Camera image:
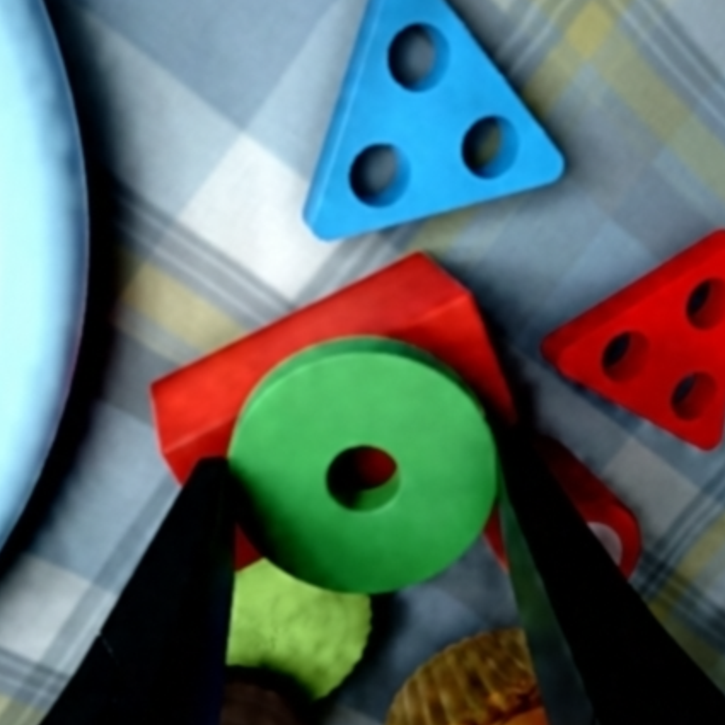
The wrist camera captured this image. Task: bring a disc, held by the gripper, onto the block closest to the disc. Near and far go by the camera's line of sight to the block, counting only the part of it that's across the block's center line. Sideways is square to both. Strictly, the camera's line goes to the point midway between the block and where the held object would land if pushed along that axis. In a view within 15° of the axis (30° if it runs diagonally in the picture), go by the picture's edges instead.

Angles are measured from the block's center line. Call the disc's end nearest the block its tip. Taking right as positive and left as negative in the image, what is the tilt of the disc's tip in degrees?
13°
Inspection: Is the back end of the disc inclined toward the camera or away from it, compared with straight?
The back end is inclined 8° toward the camera.
